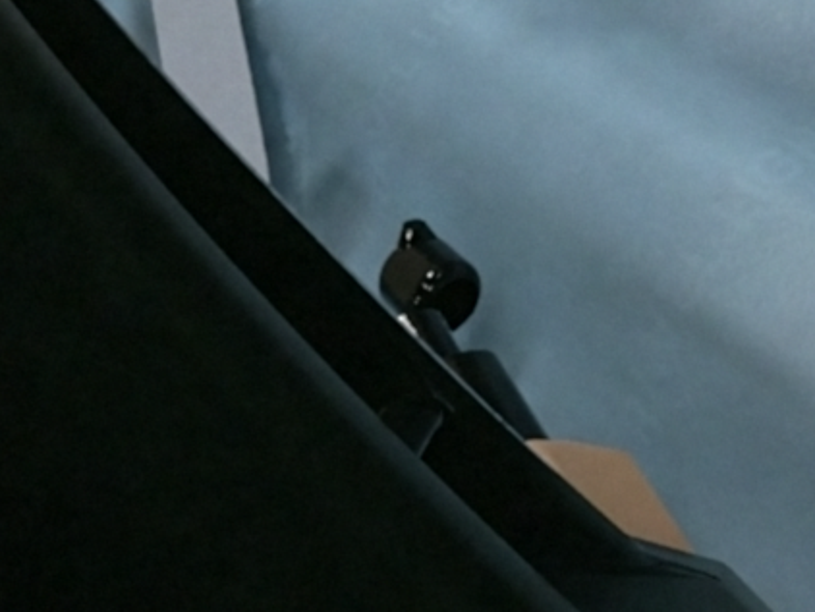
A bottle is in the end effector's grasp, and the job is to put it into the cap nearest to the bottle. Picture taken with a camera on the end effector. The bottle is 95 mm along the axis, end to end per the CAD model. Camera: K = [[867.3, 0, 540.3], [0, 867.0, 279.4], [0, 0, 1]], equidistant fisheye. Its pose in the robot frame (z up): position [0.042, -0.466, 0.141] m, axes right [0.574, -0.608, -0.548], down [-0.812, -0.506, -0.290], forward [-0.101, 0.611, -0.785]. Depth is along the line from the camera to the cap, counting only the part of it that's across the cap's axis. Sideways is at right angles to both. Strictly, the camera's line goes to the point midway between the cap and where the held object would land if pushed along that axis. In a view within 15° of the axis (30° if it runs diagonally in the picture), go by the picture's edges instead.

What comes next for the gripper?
Swing the bottle's back end 13° up in the image and 11° closer to the camera, pivoting on its leading end. Shift the bottle 7.6 mm up in the image and 9.3 mm farther from the camera. Then guide it straight in.
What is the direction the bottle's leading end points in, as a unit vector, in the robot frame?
[0.27, 0.95, 0.17]
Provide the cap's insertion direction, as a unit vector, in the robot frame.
[0.00, 1.00, 0.06]
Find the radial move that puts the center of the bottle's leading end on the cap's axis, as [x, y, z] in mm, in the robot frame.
[4.8, 0.6, -11.0]
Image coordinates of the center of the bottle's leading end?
x=407, y=332
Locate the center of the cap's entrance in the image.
x=451, y=307
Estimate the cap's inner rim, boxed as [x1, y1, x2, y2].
[423, 278, 478, 335]
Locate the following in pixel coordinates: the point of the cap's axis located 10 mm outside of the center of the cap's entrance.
x=488, y=341
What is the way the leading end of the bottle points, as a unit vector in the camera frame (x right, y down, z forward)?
[-0.51, -0.75, 0.42]
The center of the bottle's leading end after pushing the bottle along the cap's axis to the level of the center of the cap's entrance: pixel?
x=391, y=315
